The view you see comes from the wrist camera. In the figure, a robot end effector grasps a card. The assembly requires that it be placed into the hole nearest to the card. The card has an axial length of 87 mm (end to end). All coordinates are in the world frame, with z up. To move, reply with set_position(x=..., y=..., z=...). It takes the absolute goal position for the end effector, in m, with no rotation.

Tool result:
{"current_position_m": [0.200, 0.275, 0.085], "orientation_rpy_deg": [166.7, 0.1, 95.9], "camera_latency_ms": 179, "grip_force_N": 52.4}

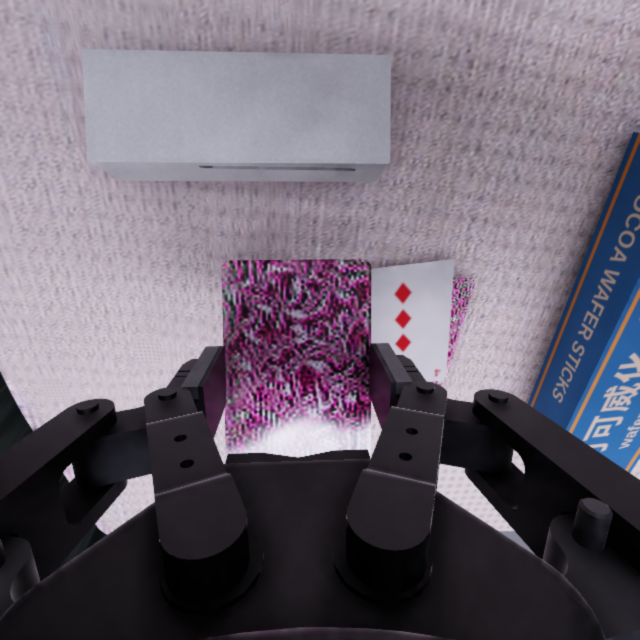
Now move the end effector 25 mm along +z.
set_position(x=0.200, y=0.275, z=0.110)

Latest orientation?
[166.7, 0.1, 95.9]
